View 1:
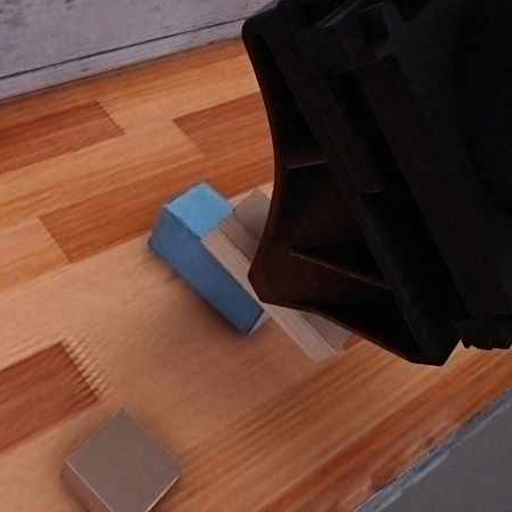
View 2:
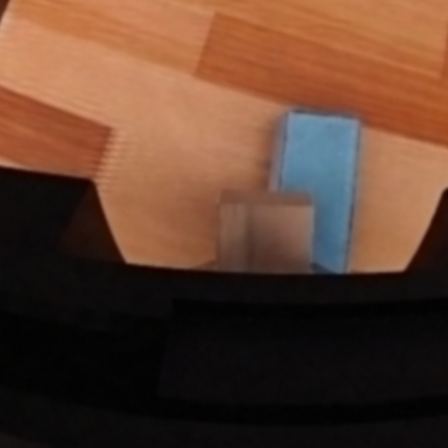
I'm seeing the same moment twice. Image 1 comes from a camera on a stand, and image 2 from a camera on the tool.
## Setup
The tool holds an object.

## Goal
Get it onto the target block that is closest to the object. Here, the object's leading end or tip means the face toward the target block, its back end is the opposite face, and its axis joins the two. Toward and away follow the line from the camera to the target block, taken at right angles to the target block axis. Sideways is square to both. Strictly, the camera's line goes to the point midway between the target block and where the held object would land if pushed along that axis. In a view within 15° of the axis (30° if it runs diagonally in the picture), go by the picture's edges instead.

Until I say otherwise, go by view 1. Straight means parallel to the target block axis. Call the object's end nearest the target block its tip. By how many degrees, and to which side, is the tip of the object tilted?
14° to the left

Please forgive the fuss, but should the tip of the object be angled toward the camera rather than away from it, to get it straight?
Yes

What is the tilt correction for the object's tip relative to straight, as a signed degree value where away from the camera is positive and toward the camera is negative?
-10°

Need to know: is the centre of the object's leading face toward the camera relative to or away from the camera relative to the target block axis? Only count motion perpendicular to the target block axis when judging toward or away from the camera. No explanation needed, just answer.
toward

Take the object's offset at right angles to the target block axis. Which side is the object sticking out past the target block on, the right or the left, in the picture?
right

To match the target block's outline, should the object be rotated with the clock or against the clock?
with

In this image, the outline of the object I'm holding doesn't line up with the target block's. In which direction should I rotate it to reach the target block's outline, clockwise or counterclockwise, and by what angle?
Clockwise, 6°.
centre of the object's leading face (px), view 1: (275, 278)
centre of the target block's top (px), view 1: (234, 235)
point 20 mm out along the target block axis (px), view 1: (251, 204)
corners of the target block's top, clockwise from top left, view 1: (161, 203), (202, 178), (310, 267), (271, 300)
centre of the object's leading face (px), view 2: (263, 276)
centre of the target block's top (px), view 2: (317, 195)
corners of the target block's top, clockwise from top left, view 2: (287, 107), (363, 115), (347, 280), (267, 275)
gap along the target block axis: 15 mm
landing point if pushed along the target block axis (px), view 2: (257, 268)
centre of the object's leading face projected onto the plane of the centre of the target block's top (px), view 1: (261, 301)
